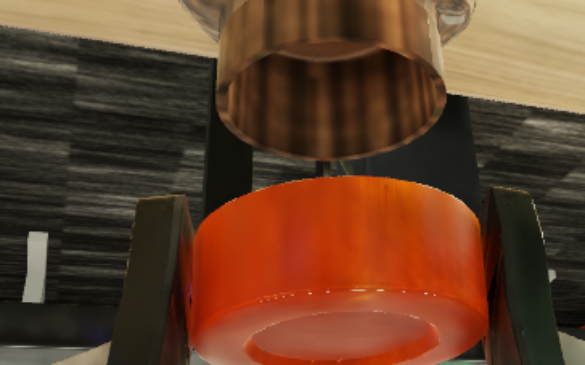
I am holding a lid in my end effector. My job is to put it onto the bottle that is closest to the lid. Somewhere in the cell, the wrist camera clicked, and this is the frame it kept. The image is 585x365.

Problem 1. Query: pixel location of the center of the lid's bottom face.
[339, 241]

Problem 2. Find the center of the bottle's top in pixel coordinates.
[333, 105]

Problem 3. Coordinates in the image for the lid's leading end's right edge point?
[478, 235]

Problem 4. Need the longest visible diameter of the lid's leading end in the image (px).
286 px

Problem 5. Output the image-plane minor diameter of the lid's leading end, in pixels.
116 px

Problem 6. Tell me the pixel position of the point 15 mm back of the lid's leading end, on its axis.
[342, 336]

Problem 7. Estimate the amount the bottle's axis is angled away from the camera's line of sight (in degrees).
57.4 degrees

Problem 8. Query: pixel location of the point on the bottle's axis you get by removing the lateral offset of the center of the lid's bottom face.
[336, 221]

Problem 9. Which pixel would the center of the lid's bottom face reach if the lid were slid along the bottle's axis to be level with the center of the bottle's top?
[335, 130]

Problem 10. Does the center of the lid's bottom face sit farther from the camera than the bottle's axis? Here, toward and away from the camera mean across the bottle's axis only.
yes

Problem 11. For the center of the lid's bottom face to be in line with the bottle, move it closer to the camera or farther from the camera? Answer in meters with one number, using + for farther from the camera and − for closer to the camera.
-0.0078

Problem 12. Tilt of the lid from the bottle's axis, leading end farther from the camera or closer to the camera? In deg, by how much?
farther, 0.3 degrees

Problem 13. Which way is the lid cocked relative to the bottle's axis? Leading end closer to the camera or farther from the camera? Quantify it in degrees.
farther, 0.3 degrees
